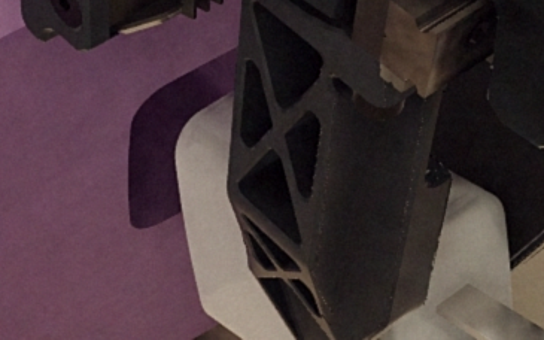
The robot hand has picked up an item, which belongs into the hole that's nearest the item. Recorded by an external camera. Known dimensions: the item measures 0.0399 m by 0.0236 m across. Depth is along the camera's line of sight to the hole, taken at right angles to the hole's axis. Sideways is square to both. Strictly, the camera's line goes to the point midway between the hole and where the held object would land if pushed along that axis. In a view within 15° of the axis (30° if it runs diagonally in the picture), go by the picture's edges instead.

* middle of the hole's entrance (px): (200, 137)
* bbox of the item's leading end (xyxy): [174, 71, 305, 315]
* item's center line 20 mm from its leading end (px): (331, 253)
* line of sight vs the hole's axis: 66°
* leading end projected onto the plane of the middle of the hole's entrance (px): (205, 147)
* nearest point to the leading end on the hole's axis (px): (237, 187)

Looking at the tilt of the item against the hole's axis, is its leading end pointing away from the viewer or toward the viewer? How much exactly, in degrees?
20° away

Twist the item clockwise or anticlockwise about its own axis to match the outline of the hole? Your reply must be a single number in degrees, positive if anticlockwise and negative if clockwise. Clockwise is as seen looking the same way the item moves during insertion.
6

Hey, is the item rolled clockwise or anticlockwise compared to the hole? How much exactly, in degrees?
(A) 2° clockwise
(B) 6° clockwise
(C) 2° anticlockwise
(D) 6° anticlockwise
B

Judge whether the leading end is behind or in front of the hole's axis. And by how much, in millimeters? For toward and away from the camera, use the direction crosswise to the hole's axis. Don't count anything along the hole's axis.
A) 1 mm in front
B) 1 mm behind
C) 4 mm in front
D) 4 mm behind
D

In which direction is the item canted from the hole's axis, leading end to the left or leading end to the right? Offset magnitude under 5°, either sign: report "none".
left

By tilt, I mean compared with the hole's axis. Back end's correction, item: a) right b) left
b
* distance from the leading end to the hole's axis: 4 mm
